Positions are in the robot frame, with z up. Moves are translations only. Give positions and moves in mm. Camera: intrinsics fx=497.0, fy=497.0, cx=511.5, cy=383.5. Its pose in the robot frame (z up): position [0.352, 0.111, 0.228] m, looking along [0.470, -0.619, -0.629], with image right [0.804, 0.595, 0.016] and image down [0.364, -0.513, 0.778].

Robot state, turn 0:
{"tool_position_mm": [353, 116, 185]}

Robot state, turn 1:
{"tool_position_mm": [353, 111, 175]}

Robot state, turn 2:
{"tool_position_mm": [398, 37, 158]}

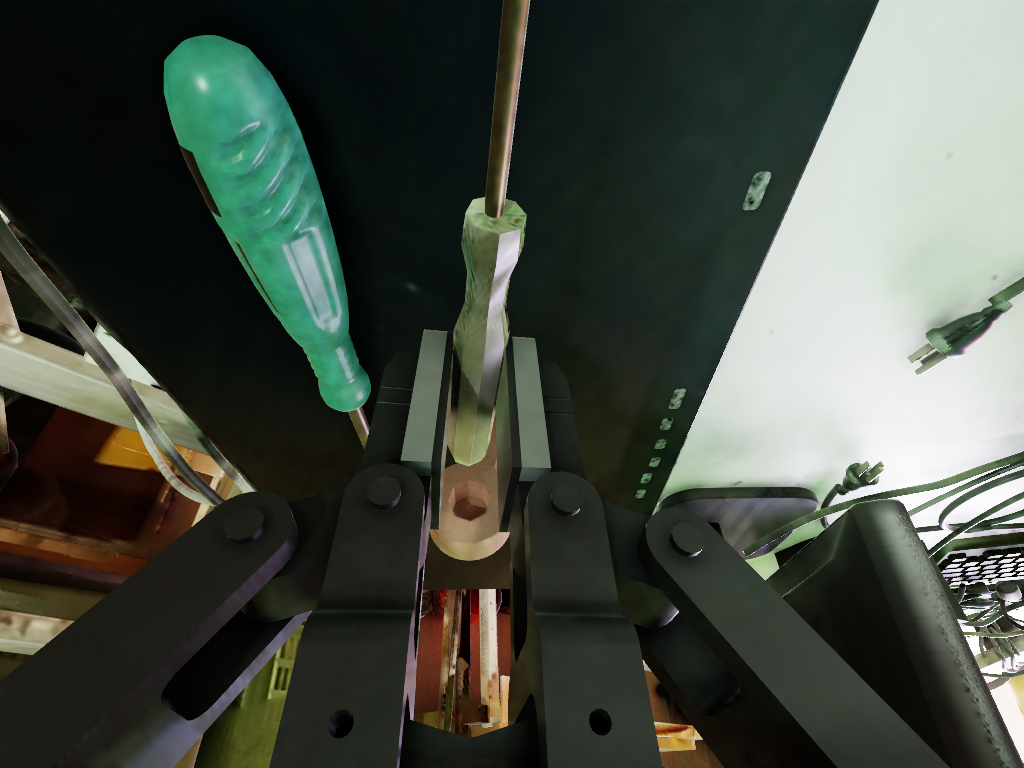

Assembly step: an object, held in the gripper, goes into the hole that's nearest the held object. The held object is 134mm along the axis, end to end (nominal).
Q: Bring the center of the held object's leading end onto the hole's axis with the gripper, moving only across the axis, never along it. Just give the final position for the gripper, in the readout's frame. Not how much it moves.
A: [398, 37, 162]
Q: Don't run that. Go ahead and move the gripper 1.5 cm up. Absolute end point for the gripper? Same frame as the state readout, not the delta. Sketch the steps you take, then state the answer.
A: Now at [398, 37, 158]
Move by [0, 0, 15]
x: 398 + 0 = 398
y: 37 + 0 = 37
z: 158 + 15 = 173
Final answer: [398, 37, 173]
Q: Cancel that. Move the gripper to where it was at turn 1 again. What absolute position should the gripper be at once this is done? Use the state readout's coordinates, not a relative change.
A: [353, 111, 175]
